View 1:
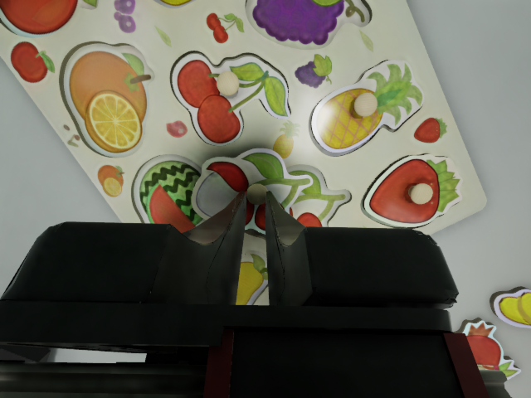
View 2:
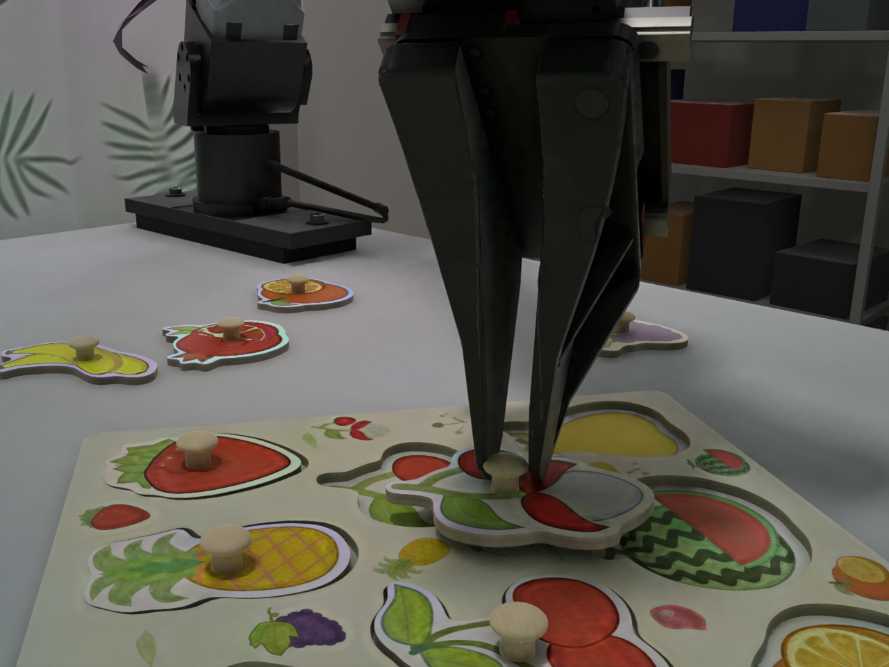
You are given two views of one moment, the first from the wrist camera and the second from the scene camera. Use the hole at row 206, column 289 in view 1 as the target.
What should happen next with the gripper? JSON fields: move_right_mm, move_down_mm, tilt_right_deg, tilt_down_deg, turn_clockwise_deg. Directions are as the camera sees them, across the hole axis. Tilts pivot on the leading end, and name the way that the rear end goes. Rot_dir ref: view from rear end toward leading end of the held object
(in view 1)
{"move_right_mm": 25.5, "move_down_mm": 11.5, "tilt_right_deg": -1, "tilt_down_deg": 1, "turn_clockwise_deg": 0}
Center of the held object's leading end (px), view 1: (251, 190)
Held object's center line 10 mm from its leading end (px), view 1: (250, 193)
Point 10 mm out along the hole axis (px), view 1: (290, 210)
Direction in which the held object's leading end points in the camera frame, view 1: [0.00, -0.21, 0.98]
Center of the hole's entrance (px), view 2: (446, 487)
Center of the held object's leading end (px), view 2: (519, 502)
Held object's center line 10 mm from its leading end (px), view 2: (520, 471)
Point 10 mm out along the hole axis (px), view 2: (446, 458)
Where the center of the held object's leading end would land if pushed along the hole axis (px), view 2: (519, 515)
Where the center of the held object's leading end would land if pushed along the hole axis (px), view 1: (251, 189)
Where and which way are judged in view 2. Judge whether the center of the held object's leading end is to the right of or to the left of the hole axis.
Right
